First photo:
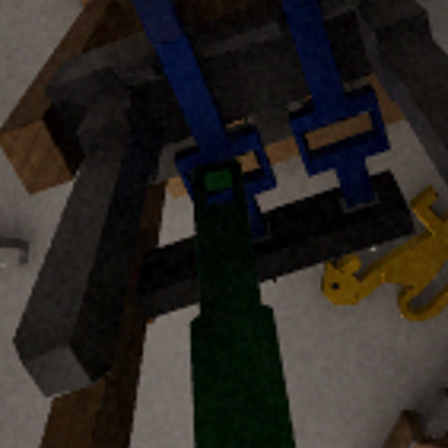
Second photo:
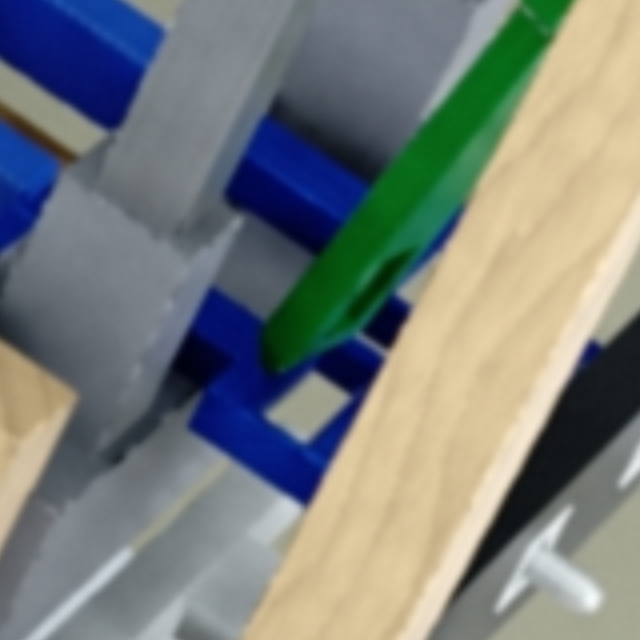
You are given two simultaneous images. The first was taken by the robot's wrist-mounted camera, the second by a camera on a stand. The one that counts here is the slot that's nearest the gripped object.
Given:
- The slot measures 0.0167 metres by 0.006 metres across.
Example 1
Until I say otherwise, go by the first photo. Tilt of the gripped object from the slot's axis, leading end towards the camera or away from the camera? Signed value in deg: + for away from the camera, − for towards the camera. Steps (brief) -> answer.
If it were straight, the gripped object would be seen about 23° from end-on
It's seen about 32° from end-on
Its tail end leans 32 - 23 = 9° away from the camera, so its leading end points towards the camera
=> -9
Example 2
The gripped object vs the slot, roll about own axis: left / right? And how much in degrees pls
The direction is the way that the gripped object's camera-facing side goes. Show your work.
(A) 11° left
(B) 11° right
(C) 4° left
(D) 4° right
Across its leading end, its midline runs from (196, 168) to (236, 161)
Matched to the slot, that would run from (197, 171) to (235, 158)
So it's rolled about 11° right
=> B
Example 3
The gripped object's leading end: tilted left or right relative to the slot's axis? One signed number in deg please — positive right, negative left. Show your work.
Leading end at (216, 164)
50 mm back along its center line: (230, 298)
If it were straight, that would be at (215, 267)
The difference has a component of 14.6 px right
At about 5.16 px/mm, that's 14.6 / 5.16 = 2.8 mm
Its tail end leans asin(2.8 / 50) = 3° that way, so its leading end points left
=> -3
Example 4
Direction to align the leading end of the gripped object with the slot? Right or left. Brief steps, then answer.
Leading end at (216, 164), slot at (226, 174)
Gap along the axis ≈ 1.5 mm
Pushed straight in, it lands at (216, 162)
Its miss has a component of 9.7 px left
Scale that way ≈ 4.02 px/mm
Offset = 9.7 / 4.02 = 2.4 mm
=> Right
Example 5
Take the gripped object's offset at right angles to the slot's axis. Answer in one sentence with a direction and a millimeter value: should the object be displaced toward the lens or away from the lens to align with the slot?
It should be displaced 3.3 mm away from the lens.
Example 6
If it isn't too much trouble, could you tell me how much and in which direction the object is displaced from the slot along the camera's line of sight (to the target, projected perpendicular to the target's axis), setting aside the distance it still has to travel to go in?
3.3 mm toward the camera
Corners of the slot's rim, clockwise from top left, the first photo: (188, 174), (254, 150), (264, 175), (199, 198)
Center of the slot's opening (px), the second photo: (318, 385)
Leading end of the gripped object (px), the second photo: (288, 357)
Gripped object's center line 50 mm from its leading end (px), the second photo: (541, 41)
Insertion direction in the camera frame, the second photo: [-0.42, 0.72, 0.56]
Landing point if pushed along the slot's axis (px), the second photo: (282, 368)
